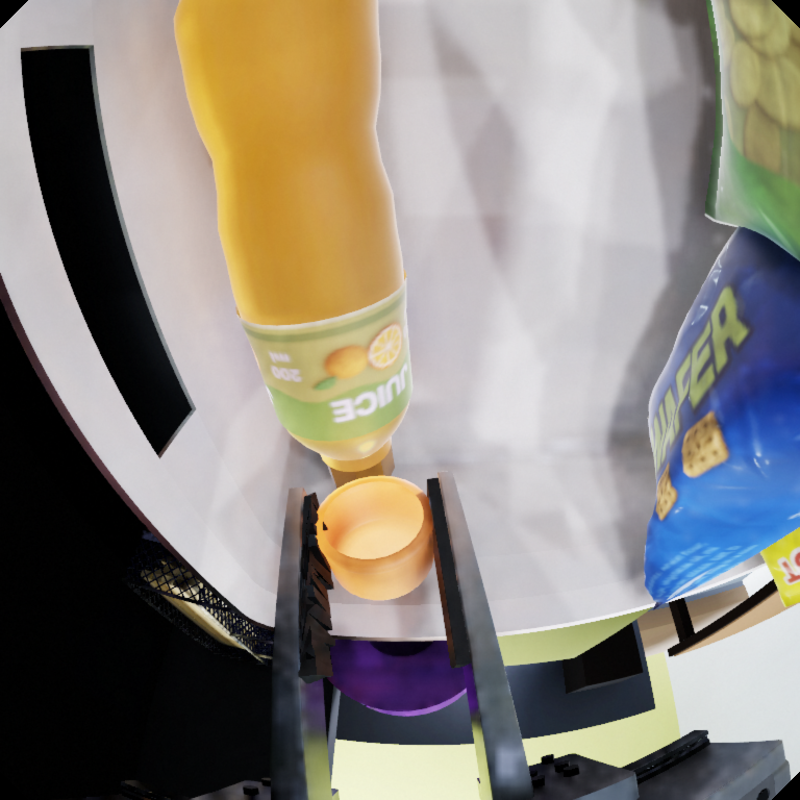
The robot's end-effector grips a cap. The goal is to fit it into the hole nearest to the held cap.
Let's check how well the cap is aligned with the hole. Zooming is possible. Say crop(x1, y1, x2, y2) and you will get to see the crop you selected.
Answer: crop(300, 500, 510, 710)
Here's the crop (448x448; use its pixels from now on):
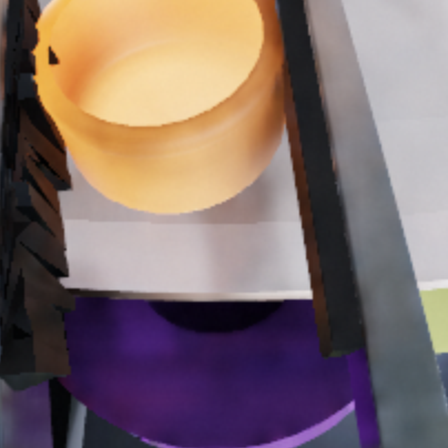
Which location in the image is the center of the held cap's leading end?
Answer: (176, 124)
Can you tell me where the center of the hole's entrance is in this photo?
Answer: (215, 255)
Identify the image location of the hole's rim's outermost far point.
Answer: (196, 184)
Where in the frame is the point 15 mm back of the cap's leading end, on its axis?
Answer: (159, 57)
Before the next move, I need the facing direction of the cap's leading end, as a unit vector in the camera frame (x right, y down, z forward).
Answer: [0.11, 0.84, 0.53]
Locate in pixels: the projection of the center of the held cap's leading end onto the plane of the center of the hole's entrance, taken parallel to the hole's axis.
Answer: (209, 246)
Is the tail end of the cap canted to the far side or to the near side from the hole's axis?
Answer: far side
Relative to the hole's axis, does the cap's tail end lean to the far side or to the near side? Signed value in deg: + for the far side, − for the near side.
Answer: 7
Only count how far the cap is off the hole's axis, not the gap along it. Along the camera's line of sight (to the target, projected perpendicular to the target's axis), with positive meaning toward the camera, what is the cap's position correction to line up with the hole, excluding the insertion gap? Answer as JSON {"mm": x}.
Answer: {"mm": 2.2}
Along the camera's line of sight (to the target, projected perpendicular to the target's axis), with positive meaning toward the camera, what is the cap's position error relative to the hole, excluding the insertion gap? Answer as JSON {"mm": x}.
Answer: {"mm": -2.2}
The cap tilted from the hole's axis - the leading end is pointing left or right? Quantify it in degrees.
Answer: 0°
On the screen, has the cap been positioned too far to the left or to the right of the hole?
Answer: It has been positioned too far to the left.
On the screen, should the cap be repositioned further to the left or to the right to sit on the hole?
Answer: It should be repositioned further to the right.
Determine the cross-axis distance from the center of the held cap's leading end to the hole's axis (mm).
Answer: 2.3 mm
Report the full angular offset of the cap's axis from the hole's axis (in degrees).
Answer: 7°
